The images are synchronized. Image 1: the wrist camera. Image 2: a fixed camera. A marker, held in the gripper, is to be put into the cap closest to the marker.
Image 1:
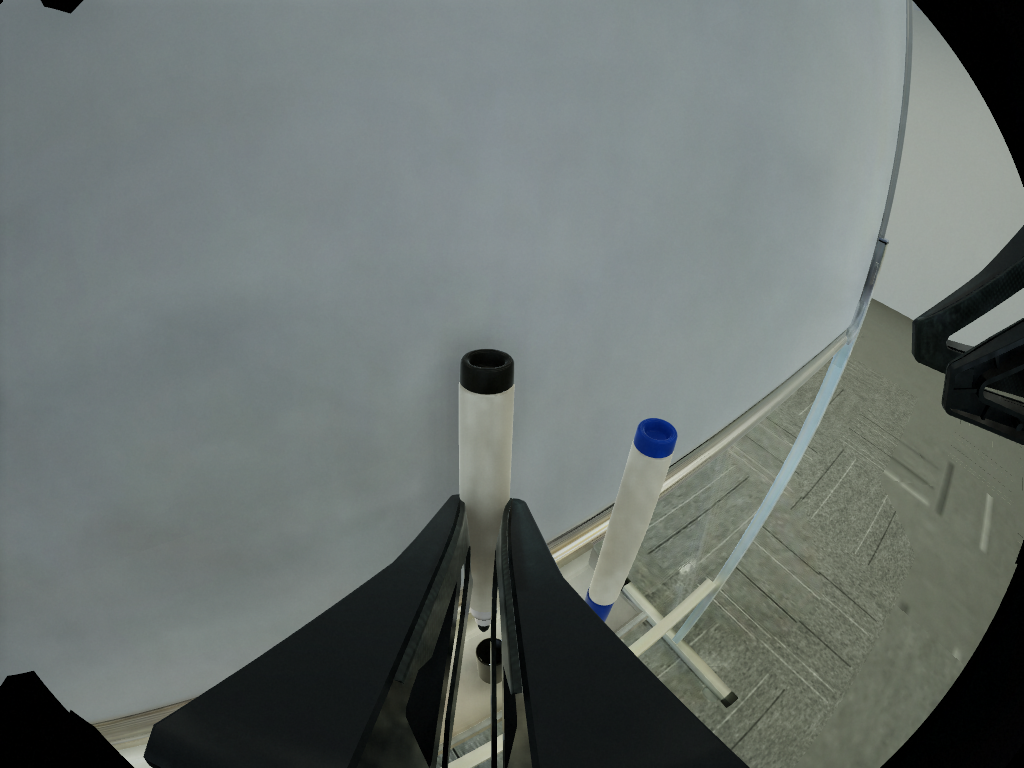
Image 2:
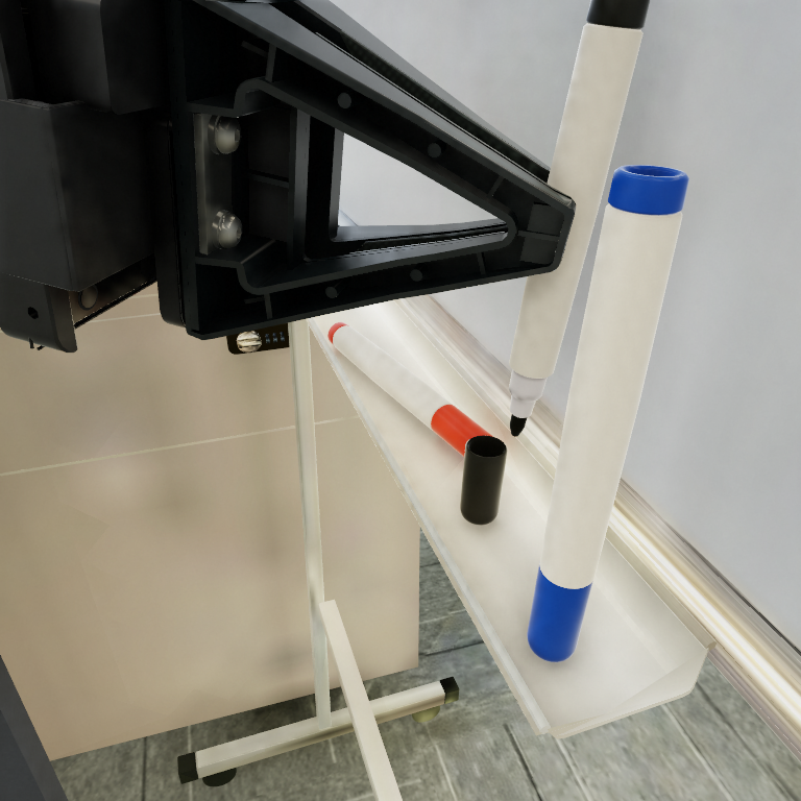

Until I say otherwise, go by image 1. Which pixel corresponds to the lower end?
[483, 630]
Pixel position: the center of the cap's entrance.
[492, 651]
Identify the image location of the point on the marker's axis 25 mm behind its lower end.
[483, 588]
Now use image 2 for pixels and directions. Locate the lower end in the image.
[514, 435]
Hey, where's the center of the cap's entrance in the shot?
[486, 446]
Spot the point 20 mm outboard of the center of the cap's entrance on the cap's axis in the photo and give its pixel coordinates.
[492, 377]
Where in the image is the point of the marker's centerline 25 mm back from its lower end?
[535, 349]
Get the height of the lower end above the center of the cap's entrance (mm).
3
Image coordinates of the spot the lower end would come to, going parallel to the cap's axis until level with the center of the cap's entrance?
[513, 444]
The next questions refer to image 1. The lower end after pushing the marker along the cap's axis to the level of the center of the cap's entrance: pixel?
[483, 633]
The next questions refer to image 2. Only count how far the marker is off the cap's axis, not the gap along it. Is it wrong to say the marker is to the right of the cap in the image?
No
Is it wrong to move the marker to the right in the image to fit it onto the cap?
Yes
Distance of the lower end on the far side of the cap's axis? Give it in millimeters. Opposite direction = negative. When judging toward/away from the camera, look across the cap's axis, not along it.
+2
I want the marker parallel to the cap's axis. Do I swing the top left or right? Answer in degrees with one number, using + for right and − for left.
-6
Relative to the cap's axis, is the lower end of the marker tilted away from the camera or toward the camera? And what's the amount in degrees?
1° away
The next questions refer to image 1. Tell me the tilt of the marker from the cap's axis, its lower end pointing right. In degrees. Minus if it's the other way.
-1
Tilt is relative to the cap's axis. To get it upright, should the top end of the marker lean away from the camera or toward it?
toward
